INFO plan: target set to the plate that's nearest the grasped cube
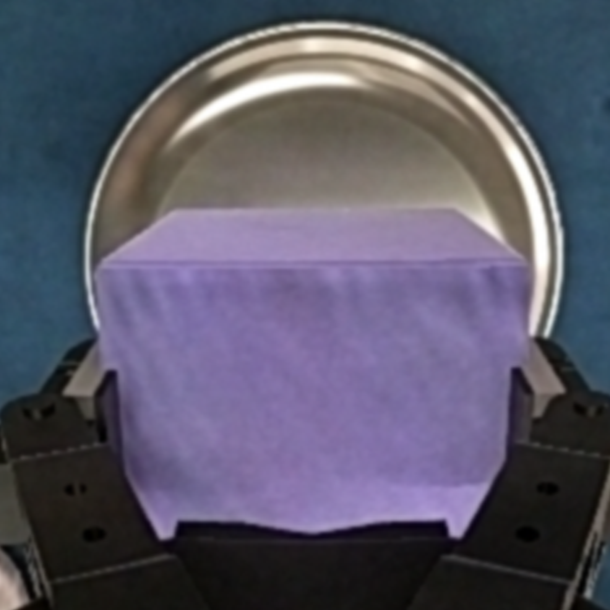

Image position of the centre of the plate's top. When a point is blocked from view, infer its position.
(323, 279)

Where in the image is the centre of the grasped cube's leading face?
(316, 353)

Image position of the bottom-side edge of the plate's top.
(321, 465)

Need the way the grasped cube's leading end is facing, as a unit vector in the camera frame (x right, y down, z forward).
[0.02, -0.09, 1.00]

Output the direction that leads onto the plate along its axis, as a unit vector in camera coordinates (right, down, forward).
[0.03, -0.09, 1.00]

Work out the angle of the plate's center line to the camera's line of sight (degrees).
12°

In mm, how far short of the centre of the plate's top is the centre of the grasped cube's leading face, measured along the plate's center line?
Hard to tell when looking along the axis: probably 4 to 27 mm. A side view would settle it.

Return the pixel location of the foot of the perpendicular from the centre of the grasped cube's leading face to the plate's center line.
(323, 297)

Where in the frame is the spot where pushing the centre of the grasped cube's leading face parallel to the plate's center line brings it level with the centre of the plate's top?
(317, 331)

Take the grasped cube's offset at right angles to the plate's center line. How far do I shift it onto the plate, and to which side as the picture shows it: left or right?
1.6 mm to the right

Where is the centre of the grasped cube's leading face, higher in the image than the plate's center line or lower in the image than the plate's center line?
lower

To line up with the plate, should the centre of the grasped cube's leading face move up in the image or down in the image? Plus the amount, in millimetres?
up, 14.4 mm

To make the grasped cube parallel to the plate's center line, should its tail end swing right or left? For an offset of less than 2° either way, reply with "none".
none

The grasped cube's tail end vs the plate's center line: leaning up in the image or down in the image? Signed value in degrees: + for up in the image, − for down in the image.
0
